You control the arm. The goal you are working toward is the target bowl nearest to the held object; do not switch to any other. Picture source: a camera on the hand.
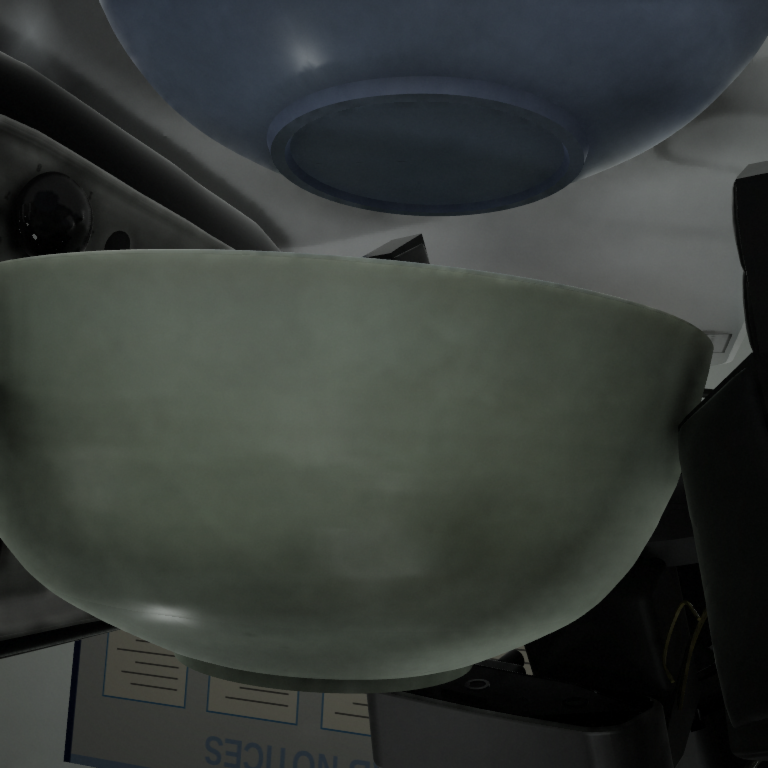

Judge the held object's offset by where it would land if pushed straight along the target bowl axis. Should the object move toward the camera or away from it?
toward
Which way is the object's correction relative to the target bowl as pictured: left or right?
Right
